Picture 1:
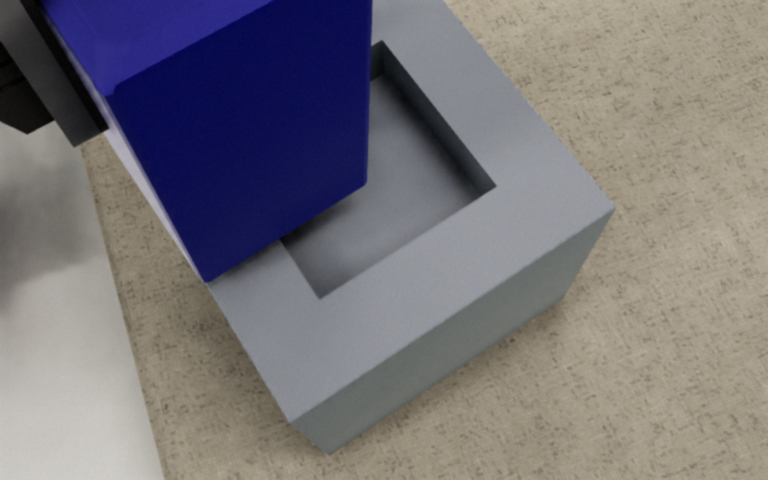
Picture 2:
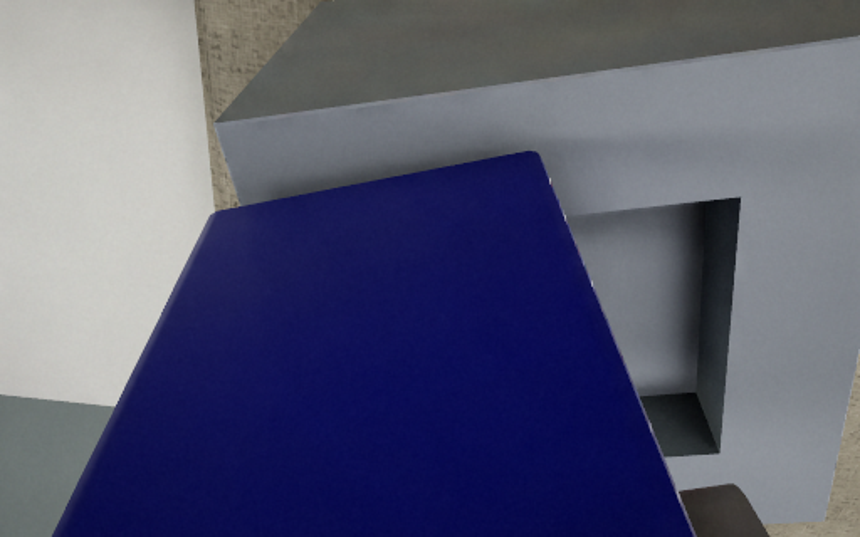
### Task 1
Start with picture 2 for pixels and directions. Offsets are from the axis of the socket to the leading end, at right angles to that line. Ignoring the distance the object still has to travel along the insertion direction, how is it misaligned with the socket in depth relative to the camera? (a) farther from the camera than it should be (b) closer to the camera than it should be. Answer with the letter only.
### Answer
b

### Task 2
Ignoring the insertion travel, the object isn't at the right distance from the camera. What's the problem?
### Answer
It's too close to the camera.

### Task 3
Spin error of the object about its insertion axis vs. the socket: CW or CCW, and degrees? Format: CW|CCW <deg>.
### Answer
CCW 2

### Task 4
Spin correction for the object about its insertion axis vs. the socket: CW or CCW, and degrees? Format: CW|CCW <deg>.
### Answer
CW 2

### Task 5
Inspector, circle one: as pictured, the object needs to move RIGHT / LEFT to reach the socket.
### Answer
Right

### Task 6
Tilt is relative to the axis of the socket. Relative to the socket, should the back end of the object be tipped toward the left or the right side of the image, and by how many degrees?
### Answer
Toward the left side, 5 degrees
